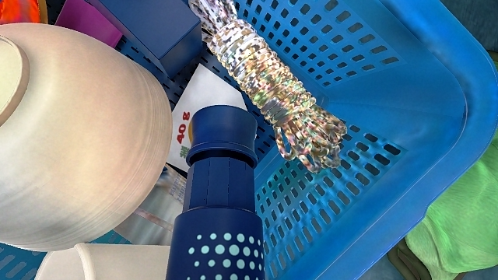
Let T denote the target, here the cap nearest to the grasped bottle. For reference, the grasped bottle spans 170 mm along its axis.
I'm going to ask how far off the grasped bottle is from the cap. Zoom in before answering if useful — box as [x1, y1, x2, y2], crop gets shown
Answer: [90, 40, 330, 280]
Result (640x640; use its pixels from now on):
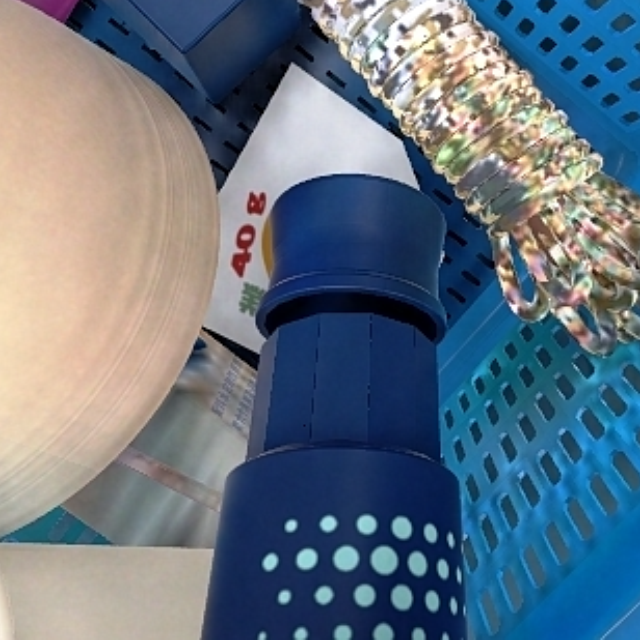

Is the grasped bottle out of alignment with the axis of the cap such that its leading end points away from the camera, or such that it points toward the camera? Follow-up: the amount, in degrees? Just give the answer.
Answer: away, 7°

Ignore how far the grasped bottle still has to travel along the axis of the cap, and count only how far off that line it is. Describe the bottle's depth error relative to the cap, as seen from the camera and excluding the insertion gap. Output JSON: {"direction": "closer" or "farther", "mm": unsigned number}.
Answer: {"direction": "closer", "mm": 5.2}

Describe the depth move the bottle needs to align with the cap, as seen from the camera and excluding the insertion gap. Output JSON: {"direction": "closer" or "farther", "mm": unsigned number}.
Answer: {"direction": "farther", "mm": 5.2}

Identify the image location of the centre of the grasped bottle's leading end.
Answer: (350, 357)

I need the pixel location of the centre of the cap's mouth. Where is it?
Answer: (352, 330)

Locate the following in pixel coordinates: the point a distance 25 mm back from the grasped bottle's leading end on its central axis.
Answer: (345, 460)

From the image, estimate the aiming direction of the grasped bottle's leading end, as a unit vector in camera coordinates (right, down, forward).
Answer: [-0.02, -0.81, 0.58]

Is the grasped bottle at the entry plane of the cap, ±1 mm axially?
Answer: no

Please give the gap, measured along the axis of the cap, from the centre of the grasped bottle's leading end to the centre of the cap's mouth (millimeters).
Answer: 9.1 mm

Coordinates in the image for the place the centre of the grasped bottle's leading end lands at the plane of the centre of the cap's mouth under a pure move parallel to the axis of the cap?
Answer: (352, 322)

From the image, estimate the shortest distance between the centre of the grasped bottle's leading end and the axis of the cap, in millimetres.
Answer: 5.2 mm
